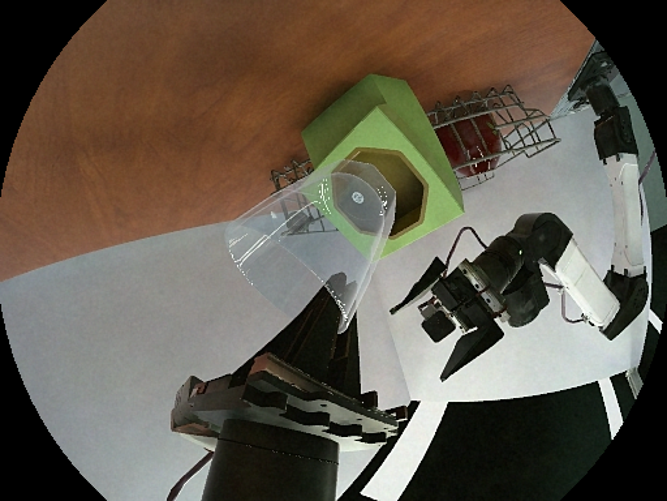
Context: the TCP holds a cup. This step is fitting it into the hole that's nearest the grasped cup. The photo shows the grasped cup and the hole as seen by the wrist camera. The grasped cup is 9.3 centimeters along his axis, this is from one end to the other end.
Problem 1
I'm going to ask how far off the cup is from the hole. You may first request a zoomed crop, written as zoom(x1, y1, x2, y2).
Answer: zoom(260, 90, 490, 320)
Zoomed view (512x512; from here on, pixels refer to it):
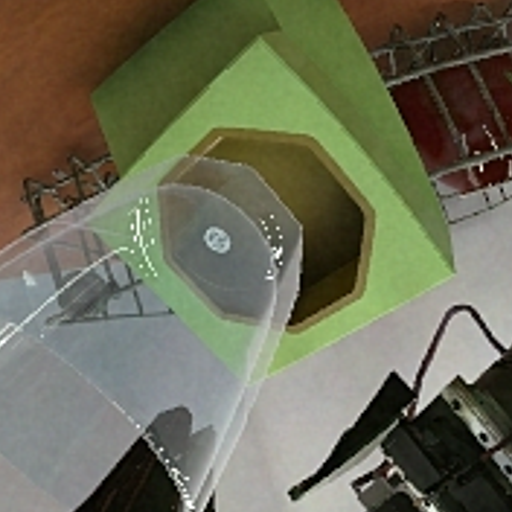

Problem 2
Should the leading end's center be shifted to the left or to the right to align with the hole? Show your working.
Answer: Leading end at (220, 237), hole at (261, 237)
Gap along the axis ≈ 11.7 mm
Pushed straight in, it lands at (230, 223)
Its miss has a component of 32.0 px to the left
Scale that way ≈ 2.73 px/mm
Offset = 32.0 / 2.73 = 11.7 mm
Answer: right

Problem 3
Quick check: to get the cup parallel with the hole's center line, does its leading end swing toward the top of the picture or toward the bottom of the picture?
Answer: down

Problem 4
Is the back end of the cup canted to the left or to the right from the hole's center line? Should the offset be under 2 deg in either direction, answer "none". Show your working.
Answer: Leading end at (220, 237)
50 mm back along its center line: (139, 326)
If it were straight, that would be at (160, 316)
The difference has a component of 23.2 px to the left
At about 3.43 px/mm, that's 23.2 / 3.43 = 6.8 mm
Its back end leans asin(6.8 / 50) = 8° that way, so its leading end points to the right
Answer: left

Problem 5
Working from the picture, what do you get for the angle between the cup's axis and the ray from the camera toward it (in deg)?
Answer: 42

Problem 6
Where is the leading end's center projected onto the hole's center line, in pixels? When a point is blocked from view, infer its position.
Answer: (252, 251)
